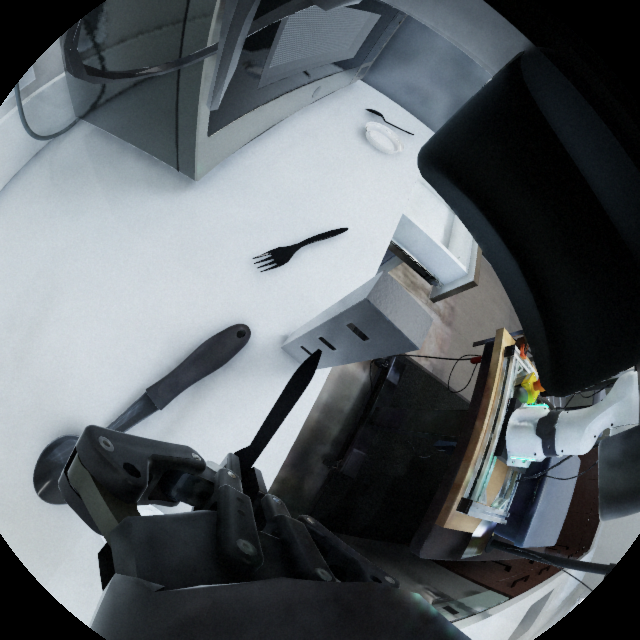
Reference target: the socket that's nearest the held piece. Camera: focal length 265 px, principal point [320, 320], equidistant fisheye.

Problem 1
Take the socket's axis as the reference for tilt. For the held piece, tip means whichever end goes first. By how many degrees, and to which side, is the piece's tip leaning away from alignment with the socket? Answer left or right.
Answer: 3 degrees, left
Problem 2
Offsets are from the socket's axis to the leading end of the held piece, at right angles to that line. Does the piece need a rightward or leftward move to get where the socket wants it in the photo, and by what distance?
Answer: Rightward, 2 mm
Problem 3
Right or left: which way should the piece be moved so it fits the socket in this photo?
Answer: right
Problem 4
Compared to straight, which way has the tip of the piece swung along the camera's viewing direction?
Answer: Away from the camera
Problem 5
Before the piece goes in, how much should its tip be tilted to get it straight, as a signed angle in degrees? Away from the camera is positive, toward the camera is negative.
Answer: -12°
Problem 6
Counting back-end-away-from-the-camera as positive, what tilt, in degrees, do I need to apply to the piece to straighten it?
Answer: 12 degrees
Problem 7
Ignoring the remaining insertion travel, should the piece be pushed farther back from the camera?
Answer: No.
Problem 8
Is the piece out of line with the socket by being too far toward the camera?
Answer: No
